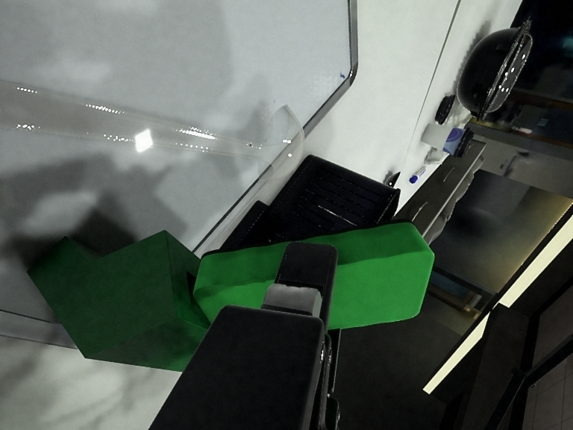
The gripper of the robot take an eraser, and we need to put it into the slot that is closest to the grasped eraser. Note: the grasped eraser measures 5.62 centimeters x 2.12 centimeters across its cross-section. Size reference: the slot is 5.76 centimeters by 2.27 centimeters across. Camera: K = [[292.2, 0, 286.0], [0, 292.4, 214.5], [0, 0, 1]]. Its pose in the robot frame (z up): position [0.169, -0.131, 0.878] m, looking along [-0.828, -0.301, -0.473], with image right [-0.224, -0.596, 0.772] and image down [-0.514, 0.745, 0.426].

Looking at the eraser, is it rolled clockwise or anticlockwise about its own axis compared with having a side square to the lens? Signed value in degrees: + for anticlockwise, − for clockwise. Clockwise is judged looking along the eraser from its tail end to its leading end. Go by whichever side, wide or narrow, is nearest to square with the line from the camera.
-34
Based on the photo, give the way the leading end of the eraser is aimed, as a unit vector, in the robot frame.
[0.09, 0.70, -0.71]
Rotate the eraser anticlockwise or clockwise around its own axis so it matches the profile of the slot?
Anticlockwise
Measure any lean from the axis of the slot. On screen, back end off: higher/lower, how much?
Lower, 14°
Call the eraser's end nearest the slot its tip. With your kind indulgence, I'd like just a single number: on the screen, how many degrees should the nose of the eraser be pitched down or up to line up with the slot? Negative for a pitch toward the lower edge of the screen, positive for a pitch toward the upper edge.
-14°
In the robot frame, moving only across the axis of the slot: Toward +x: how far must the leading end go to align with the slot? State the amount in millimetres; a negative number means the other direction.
-18.4
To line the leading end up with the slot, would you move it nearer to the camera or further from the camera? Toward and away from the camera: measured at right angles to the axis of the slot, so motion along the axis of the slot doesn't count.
Further
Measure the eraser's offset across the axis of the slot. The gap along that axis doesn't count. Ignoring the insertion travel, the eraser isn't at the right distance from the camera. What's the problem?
It's too close to the camera.
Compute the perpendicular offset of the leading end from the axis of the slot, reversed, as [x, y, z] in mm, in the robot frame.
[-18.4, -3.5, -5.6]
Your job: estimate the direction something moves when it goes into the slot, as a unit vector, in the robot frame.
[0.00, 0.85, -0.53]
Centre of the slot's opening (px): (214,305)
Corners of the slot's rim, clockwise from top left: (185,270), (229,301), (237,334), (192,312)
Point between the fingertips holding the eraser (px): (318,281)
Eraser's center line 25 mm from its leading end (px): (260,295)
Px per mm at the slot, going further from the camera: 0.6
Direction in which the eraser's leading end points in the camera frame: [-0.98, 0.17, 0.04]
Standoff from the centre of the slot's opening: 5.9 mm
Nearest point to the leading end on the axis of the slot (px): (223,301)
